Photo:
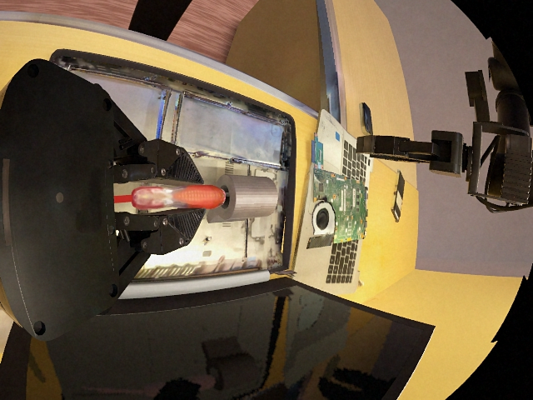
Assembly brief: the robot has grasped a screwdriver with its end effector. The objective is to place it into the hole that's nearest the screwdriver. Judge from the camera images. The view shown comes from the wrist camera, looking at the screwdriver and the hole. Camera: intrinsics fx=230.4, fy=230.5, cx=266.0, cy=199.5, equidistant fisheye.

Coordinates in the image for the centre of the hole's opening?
[224, 197]
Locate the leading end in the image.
[223, 196]
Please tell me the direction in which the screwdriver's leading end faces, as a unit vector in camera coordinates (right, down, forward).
[0.77, -0.03, 0.64]
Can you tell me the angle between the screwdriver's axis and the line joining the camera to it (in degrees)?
61 deg
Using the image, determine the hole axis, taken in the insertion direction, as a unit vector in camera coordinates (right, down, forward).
[0.77, -0.02, 0.64]
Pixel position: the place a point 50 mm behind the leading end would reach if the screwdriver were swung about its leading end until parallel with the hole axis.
[174, 196]
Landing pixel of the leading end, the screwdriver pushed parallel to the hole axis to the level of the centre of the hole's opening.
[227, 196]
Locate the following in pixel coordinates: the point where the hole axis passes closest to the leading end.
[219, 197]
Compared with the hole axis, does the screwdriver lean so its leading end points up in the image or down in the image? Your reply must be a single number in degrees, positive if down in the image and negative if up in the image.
-1
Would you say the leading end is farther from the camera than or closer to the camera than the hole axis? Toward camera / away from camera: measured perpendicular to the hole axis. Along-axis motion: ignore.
closer
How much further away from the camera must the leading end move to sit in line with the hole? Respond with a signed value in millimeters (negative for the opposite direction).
8.0
